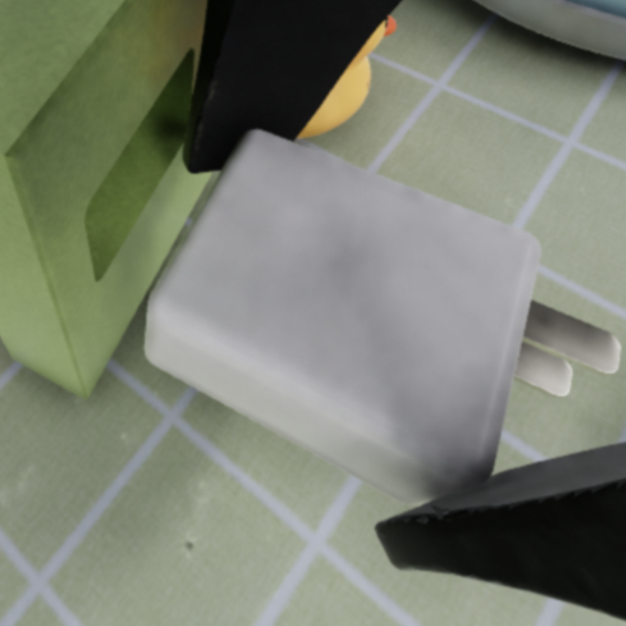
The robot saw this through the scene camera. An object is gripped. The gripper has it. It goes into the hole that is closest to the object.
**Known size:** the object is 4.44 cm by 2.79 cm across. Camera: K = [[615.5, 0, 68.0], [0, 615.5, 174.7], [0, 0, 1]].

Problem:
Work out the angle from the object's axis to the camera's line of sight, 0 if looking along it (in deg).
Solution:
82.2°

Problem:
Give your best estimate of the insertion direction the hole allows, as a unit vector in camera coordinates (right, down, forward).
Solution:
[-0.85, -0.36, 0.38]

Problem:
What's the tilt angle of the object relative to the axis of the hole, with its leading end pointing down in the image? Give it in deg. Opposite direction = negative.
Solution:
-2.1

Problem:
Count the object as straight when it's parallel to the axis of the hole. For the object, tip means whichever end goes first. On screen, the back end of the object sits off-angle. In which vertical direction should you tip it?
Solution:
Up

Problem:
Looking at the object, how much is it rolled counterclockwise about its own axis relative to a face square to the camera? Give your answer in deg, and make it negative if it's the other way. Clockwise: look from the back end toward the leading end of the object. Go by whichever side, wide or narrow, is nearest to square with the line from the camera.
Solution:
-28.4

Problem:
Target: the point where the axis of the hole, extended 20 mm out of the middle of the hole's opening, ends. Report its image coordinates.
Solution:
(239, 201)

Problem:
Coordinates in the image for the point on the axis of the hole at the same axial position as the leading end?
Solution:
(211, 191)

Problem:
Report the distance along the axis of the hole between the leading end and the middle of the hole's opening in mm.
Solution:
14.4 mm

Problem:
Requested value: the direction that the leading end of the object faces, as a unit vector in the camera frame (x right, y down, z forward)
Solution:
[-0.85, -0.39, 0.35]

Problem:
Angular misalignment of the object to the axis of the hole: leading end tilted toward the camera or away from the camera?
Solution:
Toward

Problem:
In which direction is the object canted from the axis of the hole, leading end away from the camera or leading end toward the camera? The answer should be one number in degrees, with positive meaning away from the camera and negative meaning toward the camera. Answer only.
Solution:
-1.9

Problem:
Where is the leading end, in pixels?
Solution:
(191, 239)

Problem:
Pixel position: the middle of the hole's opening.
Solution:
(145, 165)

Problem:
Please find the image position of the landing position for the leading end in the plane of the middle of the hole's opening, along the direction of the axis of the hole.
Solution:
(125, 211)

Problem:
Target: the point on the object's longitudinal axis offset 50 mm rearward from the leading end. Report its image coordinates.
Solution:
(466, 368)

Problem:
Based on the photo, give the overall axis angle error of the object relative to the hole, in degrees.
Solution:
2.8°
